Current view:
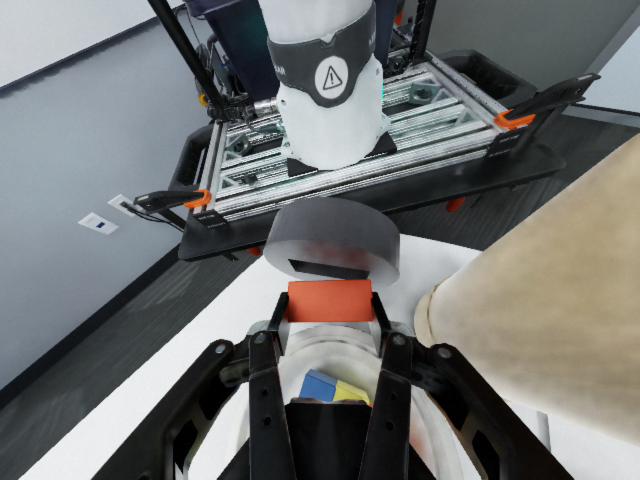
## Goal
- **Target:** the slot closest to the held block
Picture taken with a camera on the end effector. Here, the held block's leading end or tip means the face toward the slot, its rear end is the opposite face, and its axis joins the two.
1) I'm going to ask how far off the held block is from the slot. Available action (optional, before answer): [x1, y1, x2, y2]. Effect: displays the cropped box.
[250, 210, 400, 360]
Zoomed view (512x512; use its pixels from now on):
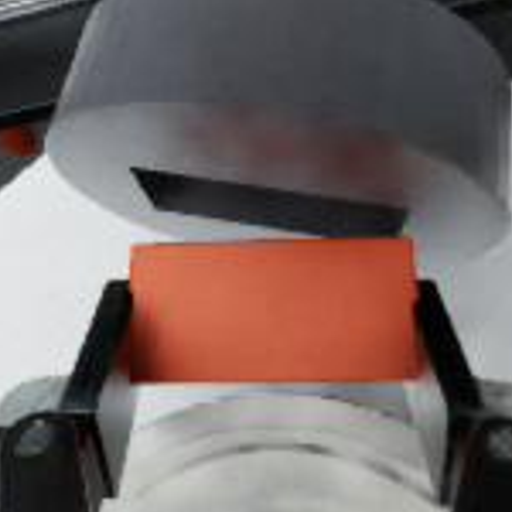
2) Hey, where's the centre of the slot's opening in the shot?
(267, 209)
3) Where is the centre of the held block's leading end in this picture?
(271, 246)
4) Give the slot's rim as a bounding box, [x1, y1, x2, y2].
[128, 166, 410, 248]
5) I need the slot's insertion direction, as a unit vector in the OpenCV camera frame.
[0.19, -0.87, 0.45]
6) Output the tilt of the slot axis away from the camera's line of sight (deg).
72
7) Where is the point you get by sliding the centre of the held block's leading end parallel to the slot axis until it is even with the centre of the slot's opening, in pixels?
(277, 208)
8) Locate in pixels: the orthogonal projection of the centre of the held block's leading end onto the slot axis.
(260, 246)
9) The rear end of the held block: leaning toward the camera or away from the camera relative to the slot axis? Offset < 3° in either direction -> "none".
Away
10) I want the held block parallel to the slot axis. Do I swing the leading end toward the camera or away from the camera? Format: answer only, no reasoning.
Away
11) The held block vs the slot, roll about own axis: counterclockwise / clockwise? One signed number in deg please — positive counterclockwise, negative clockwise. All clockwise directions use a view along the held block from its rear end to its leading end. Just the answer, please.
-1
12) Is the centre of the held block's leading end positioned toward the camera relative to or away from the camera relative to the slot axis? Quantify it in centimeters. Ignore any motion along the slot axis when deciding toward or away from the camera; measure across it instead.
Hard to tell from this view: probably between 1.20 cm toward and 0.00 cm. A closer look or another angle would help.
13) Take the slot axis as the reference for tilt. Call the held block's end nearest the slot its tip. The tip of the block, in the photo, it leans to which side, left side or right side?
left
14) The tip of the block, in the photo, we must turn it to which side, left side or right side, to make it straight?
right
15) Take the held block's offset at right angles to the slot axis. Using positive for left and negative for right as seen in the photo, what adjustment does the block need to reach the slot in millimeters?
+2.3 mm
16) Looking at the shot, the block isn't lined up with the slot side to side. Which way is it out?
Right
